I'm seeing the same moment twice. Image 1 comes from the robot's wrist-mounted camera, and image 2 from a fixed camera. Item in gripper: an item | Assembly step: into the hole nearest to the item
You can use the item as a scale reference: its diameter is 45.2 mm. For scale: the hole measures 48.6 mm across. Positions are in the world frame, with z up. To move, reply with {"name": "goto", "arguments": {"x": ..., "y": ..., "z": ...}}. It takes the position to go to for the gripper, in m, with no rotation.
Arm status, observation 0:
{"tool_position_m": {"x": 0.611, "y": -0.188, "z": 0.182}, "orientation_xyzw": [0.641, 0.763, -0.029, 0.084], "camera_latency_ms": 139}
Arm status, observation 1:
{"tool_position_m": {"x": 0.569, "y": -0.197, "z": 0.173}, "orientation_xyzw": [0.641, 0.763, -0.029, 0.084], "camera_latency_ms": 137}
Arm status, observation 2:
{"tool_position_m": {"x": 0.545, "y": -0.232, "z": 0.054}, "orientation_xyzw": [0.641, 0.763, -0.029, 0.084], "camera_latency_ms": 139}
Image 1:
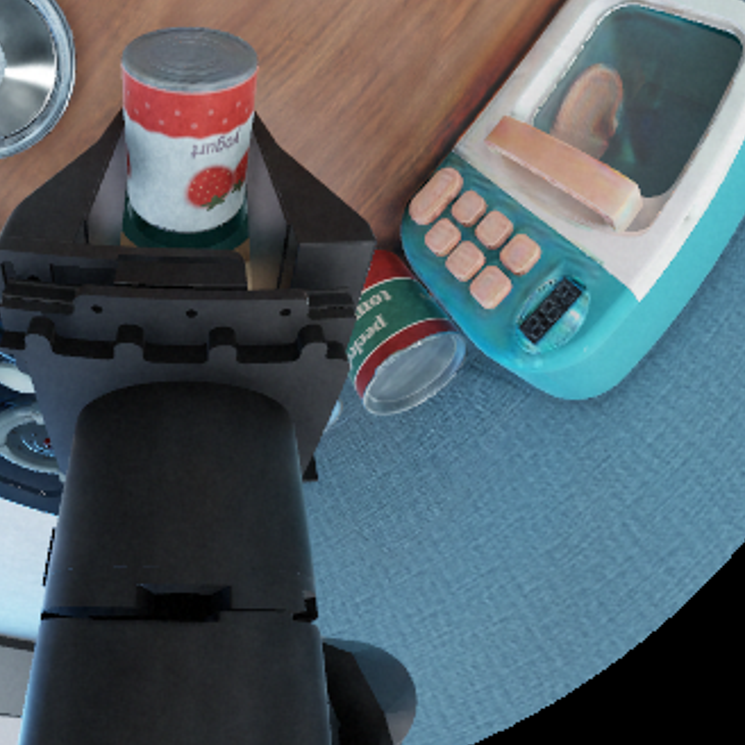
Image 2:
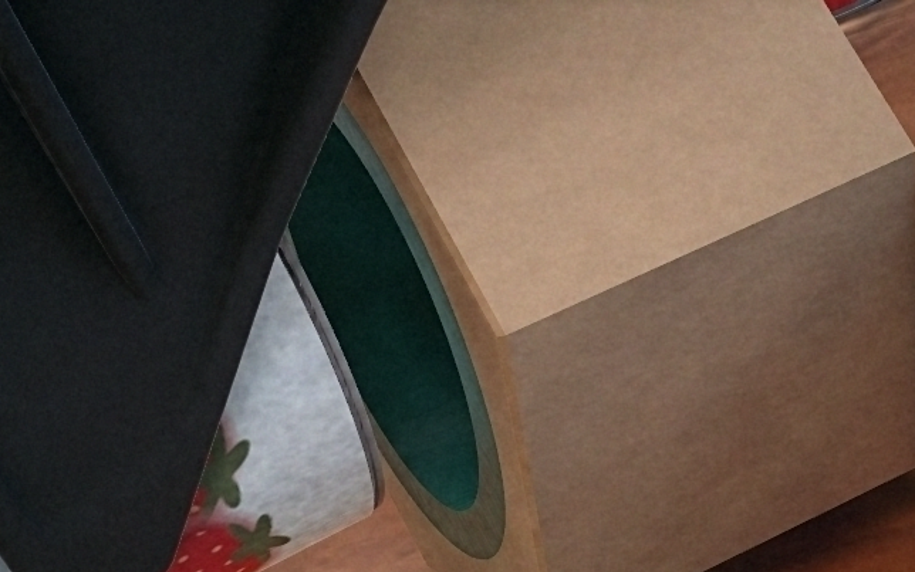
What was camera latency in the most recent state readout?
139 ms
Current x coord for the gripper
0.545
